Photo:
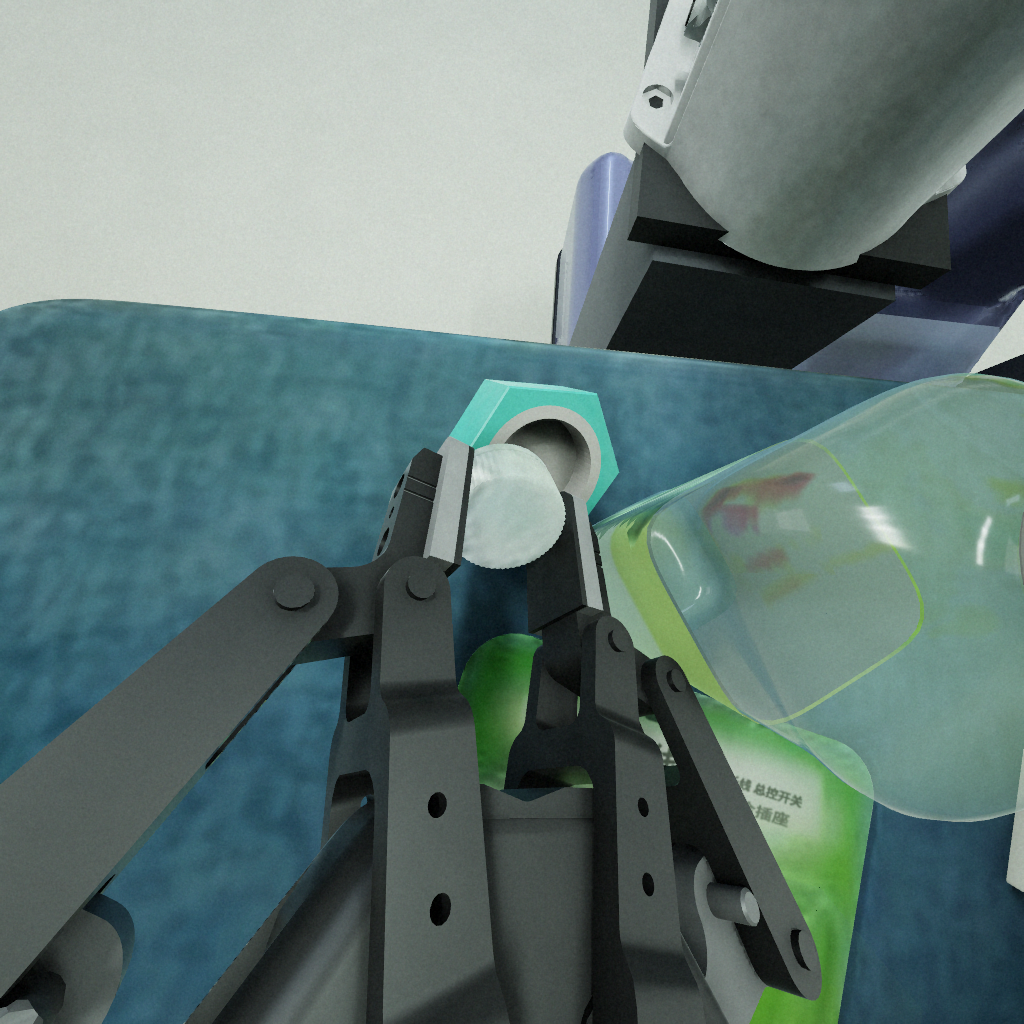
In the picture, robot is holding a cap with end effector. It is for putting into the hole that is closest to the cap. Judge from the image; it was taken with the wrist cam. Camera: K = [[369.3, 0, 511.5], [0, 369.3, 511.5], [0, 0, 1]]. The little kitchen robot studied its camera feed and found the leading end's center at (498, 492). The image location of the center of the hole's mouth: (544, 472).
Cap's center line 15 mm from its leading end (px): (506, 521)
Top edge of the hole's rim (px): (546, 418)
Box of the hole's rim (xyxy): [493, 418, 590, 521]
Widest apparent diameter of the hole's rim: 108 px
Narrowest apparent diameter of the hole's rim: 92 px
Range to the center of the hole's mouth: 12.1 cm
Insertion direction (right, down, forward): [-0.34, -0.39, 0.86]
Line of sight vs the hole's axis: 30.3 degrees
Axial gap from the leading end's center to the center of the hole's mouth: 5.0 mm
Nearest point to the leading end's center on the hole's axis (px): (550, 477)
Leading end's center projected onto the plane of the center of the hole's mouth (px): (493, 486)

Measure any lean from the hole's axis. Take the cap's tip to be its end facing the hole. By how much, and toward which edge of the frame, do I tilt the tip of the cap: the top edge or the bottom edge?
11.4° toward the bottom edge

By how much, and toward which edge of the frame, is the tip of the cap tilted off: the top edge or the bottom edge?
11.4° toward the top edge

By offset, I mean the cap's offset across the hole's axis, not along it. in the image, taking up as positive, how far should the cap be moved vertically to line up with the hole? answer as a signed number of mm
+2.7 mm

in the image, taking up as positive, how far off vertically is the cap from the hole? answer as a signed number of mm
-2.7 mm
